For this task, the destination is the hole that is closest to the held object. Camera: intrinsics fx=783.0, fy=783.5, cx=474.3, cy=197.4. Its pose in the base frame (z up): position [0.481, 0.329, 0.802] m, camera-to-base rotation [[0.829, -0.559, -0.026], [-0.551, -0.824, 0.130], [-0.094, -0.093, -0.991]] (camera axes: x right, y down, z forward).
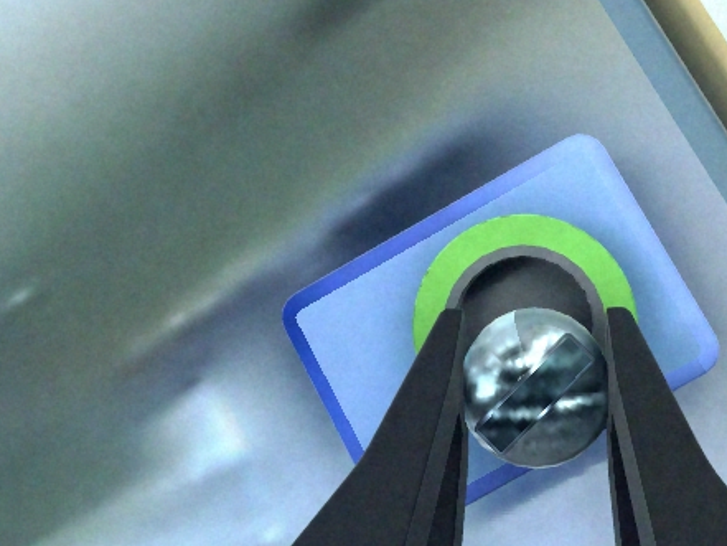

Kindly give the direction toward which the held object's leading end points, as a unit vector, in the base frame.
[0.02, 0.05, -1.00]

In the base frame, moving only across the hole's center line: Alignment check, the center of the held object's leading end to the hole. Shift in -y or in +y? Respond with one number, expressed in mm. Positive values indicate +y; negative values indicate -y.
8

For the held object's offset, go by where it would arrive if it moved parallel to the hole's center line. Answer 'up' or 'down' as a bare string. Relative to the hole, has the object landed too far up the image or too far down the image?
down

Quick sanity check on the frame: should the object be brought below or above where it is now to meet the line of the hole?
Above

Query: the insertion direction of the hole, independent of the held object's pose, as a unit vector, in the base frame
[0.00, 0.00, -1.00]

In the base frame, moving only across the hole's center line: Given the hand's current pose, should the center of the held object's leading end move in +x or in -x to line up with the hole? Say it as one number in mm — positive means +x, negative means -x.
3

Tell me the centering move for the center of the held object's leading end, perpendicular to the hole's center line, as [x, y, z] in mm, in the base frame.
[2.7, 7.7, 0.0]

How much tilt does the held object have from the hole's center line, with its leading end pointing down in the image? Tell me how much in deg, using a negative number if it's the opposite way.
-3

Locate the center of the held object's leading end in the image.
(535, 379)

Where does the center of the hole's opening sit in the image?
(523, 326)

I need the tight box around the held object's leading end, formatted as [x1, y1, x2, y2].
[464, 306, 608, 451]

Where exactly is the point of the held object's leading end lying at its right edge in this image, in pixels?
(608, 379)

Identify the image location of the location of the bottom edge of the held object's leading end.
(536, 451)

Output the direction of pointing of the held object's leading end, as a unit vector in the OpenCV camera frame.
[0.09, 0.04, 1.00]

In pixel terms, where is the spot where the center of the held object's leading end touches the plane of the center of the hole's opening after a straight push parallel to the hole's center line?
(536, 375)

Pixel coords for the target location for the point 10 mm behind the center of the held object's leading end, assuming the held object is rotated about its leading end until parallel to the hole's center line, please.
(534, 388)
